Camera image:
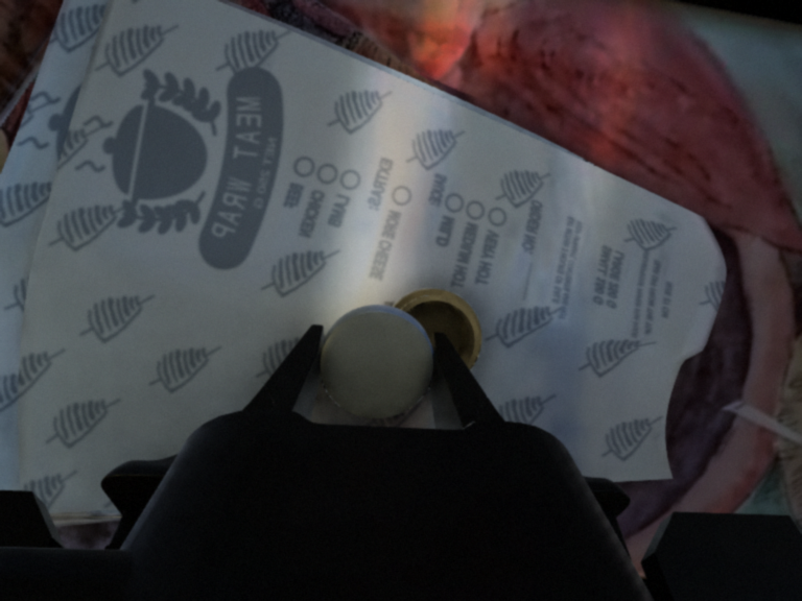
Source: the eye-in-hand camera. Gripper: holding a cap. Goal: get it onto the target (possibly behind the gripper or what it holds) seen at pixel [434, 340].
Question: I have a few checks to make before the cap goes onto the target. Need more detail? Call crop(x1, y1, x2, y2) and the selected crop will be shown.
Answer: crop(260, 190, 580, 510)
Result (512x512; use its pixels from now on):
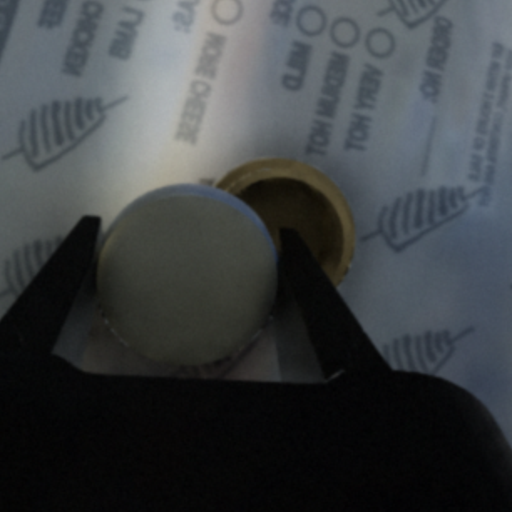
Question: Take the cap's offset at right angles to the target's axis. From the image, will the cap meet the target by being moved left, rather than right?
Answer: No
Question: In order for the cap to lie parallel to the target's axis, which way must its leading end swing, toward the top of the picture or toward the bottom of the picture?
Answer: Down
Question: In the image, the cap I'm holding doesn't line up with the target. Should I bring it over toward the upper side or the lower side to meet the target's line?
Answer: upper
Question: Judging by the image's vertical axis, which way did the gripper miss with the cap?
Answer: Down
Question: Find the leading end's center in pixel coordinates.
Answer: (187, 269)
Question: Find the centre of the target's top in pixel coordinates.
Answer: (279, 241)
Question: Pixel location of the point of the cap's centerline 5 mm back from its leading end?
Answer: (187, 277)
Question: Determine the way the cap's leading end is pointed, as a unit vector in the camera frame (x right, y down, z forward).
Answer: [-0.06, -0.23, 0.97]
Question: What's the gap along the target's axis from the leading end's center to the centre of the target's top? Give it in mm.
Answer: Hard to tell from nearly end-on: roughly 0 to 12 mm. A side view would settle it.
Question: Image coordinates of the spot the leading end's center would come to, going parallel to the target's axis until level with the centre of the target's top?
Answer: (187, 265)
